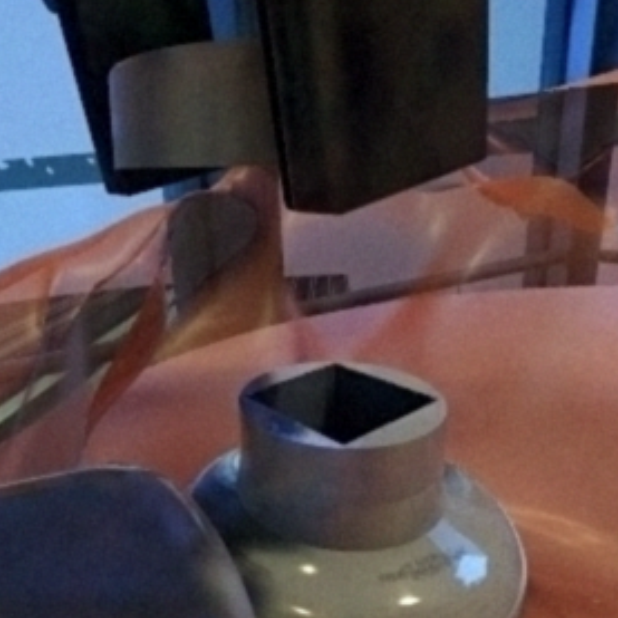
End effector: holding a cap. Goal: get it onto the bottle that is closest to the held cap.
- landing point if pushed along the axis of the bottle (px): (273, 407)
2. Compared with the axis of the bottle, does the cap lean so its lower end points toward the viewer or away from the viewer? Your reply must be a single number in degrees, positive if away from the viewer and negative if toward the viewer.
-1
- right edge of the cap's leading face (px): (423, 161)
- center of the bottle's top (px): (338, 397)
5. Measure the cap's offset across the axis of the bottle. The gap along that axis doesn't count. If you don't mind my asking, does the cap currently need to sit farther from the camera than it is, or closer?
farther
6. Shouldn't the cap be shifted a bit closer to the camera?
No
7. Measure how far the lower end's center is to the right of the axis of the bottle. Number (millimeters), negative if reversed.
-10
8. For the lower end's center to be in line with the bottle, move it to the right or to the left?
right
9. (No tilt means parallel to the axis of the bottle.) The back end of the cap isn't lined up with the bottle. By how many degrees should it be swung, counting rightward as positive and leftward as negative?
-2°
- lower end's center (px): (266, 165)
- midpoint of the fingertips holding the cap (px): (254, 192)
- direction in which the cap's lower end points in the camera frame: [0.02, 0.95, 0.30]
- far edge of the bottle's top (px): (333, 361)
